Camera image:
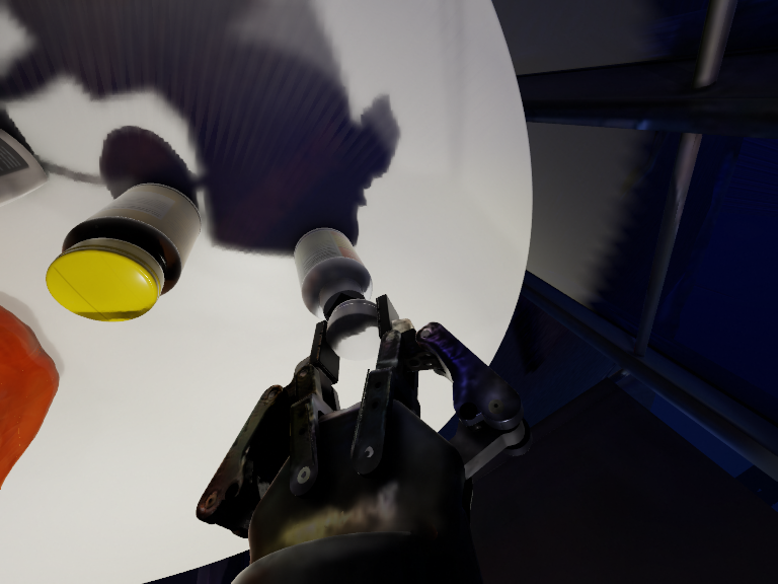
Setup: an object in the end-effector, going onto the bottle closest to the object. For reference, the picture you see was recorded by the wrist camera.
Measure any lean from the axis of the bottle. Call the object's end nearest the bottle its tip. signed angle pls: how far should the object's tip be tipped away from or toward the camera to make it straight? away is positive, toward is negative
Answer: -4°
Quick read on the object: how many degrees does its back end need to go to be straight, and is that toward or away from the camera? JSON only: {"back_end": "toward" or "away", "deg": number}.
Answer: {"back_end": "away", "deg": 4}
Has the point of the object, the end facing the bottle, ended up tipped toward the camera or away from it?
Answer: Away from it
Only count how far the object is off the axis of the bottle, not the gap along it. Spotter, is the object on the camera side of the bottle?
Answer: Yes
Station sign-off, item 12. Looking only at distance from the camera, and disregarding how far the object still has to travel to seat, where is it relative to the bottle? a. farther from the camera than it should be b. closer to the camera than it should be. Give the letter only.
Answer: b
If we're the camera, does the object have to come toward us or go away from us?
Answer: away from us
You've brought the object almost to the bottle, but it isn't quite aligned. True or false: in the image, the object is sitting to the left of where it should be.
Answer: False
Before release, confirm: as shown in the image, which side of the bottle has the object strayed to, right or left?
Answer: Right
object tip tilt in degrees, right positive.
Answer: 15
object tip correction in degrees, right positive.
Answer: -15
